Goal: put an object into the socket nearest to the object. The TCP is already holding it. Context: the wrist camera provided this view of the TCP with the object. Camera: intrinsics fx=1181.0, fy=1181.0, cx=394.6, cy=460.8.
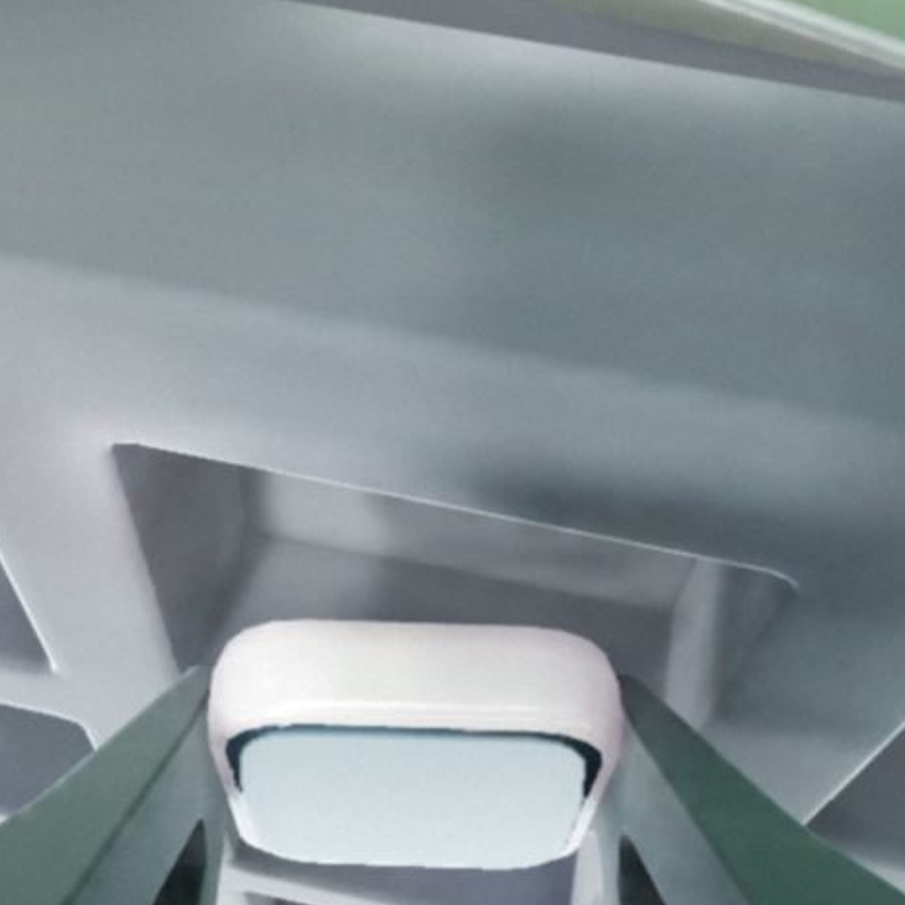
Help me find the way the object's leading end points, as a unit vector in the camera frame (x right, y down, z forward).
[0.03, -0.83, 0.56]
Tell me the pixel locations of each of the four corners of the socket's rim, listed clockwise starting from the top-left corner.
(96, 439), (809, 582), (656, 809), (178, 704)
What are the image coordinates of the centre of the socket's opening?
(425, 656)
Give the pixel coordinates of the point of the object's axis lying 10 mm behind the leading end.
(411, 795)
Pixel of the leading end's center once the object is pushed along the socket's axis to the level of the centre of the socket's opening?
(423, 654)
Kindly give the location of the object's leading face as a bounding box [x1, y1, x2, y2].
[230, 602, 606, 771]
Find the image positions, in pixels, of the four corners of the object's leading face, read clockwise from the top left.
(230, 602), (606, 613), (553, 771), (268, 762)
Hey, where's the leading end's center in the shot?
(413, 698)
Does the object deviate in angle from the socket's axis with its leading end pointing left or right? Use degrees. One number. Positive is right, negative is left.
-10
